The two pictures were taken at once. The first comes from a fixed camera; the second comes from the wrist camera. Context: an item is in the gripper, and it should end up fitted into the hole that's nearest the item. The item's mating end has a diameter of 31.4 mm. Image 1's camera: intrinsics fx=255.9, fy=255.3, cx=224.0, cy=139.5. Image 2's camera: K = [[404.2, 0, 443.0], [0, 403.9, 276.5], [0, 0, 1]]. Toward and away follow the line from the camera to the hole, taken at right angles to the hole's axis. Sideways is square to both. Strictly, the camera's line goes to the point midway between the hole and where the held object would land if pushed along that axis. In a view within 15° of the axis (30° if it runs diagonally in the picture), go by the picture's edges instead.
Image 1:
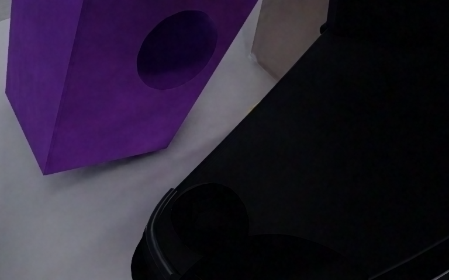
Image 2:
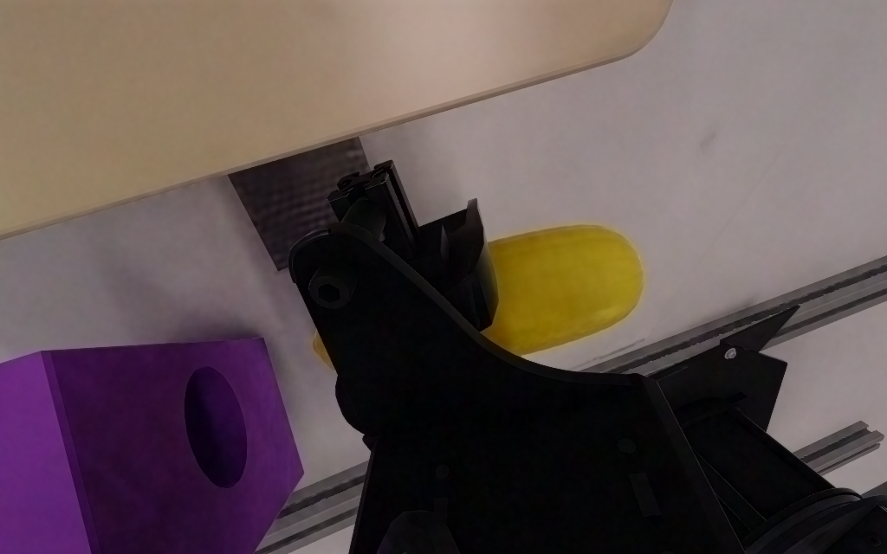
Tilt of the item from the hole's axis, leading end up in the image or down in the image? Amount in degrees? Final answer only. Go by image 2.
Up, 5 degrees

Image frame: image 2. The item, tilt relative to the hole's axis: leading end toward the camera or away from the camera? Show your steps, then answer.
If it were straight, the item would be seen about 79° from end-on
It's seen about 62° from end-on
Its rear end leans 79 - 62 = 17° toward the camera, so its leading end points away from the camera
Answer: Away
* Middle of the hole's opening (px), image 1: [180, 54]
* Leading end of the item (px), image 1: [249, 110]
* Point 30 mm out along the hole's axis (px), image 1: [227, 110]
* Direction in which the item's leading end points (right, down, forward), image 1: [-0.67, -0.51, 0.53]
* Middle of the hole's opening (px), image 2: [219, 424]
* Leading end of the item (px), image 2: [314, 346]
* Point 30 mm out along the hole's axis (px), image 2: [322, 387]
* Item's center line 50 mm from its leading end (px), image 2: [473, 304]
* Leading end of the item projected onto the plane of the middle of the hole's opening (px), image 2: [207, 382]
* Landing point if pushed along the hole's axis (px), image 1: [202, 58]

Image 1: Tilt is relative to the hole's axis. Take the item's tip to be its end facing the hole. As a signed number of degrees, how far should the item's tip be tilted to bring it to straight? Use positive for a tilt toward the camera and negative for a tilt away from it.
+12°

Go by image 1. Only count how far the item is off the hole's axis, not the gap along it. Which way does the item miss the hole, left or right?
right
